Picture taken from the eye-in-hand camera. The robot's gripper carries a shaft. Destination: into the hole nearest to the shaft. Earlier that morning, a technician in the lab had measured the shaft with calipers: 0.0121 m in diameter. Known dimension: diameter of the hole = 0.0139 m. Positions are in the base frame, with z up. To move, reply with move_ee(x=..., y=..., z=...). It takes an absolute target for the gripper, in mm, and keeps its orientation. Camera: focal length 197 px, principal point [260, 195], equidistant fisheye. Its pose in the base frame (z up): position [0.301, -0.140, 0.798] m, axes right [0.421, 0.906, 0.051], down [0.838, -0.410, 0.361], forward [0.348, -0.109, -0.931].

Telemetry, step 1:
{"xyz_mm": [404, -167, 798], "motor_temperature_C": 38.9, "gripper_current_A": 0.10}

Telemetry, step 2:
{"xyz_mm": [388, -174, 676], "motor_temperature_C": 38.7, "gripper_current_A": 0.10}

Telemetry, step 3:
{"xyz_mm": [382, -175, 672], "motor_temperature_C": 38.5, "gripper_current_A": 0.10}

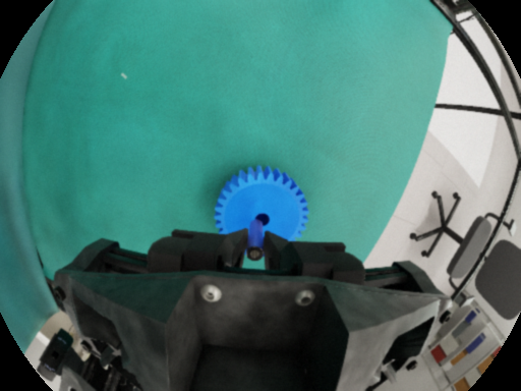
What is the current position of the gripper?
[382, -175, 672]
